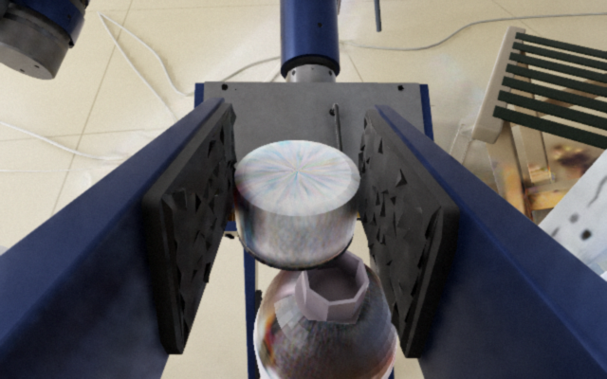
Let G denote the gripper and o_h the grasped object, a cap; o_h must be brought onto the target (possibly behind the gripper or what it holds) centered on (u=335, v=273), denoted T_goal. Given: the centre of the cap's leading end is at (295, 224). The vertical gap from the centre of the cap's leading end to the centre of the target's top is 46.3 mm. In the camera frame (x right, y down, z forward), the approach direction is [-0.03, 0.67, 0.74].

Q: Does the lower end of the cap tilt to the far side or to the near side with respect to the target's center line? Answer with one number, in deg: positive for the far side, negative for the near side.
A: -8
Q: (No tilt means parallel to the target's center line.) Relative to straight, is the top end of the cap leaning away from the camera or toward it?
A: It leans 8 degrees away from the camera.
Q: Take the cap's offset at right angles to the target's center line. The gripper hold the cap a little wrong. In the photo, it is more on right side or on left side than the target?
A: Left side
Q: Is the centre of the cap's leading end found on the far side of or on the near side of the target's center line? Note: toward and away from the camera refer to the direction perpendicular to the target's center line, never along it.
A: Near side
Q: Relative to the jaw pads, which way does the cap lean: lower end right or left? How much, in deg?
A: 1° right
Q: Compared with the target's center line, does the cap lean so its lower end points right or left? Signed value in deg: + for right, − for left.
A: 1
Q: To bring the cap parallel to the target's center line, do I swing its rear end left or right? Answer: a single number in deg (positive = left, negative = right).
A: -1
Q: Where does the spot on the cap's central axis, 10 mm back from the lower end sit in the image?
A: (296, 196)
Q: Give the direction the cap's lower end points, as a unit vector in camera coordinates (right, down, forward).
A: [-0.03, 0.77, 0.63]
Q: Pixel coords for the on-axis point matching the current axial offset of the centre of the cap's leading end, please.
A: (350, 196)
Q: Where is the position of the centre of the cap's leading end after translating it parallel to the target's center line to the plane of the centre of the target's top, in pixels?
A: (294, 299)
